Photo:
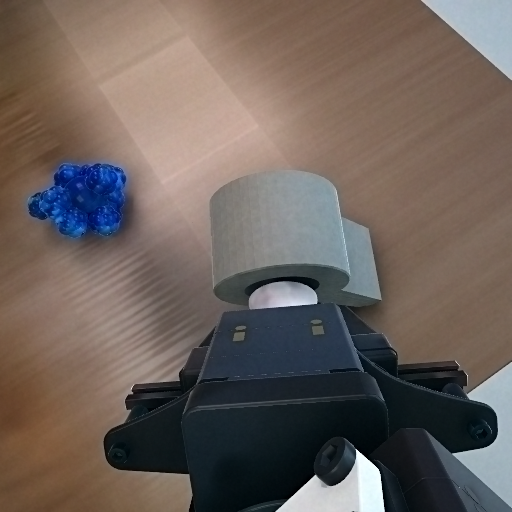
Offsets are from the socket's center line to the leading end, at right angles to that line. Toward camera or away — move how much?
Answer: 2.5 mm toward the camera.
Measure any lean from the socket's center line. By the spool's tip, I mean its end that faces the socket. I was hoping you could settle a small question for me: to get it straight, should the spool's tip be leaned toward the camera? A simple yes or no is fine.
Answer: Yes
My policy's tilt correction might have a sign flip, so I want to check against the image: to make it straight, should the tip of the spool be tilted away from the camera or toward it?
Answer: The tip should be tilted toward the camera.
